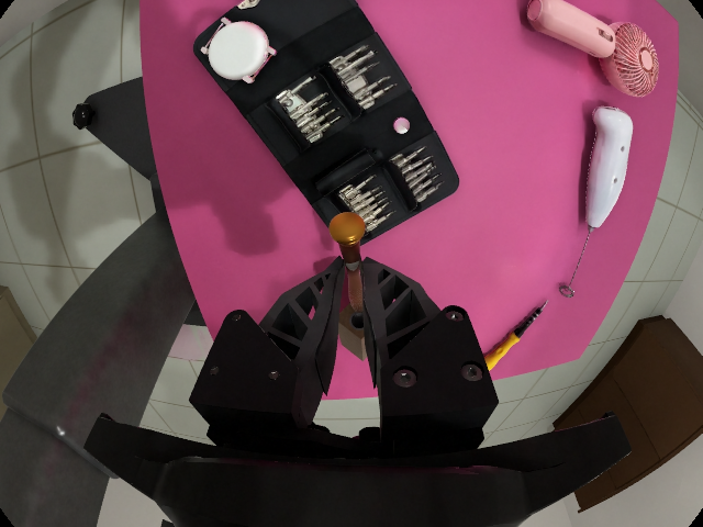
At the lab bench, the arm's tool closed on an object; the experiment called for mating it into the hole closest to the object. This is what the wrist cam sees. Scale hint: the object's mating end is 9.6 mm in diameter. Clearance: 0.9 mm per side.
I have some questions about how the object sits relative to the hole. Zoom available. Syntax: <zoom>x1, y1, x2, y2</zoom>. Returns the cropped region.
<zoom>300, 240, 410, 350</zoom>
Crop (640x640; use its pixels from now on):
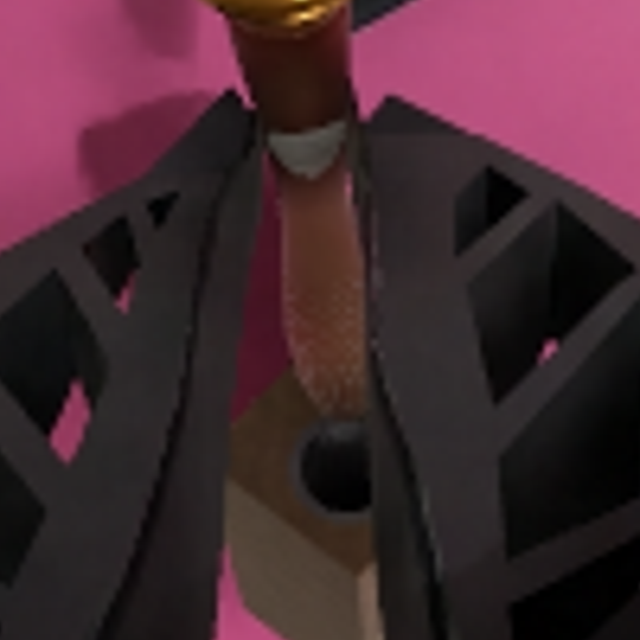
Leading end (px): (343, 398)
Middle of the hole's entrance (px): (348, 467)
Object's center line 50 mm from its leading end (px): (314, 213)
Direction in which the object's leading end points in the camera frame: [0.07, 0.46, 0.88]
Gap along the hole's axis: 9.2 mm
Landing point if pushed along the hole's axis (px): (345, 430)
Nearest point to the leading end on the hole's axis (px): (346, 436)
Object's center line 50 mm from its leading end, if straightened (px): (325, 164)

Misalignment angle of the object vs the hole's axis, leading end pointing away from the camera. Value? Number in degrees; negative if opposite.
6

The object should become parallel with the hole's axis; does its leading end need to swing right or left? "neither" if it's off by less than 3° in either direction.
neither

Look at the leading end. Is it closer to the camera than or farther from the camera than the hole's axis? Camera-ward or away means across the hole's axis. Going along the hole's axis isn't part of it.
Farther

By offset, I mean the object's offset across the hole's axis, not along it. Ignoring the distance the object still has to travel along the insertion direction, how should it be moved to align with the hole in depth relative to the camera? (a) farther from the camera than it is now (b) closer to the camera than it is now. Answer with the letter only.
b
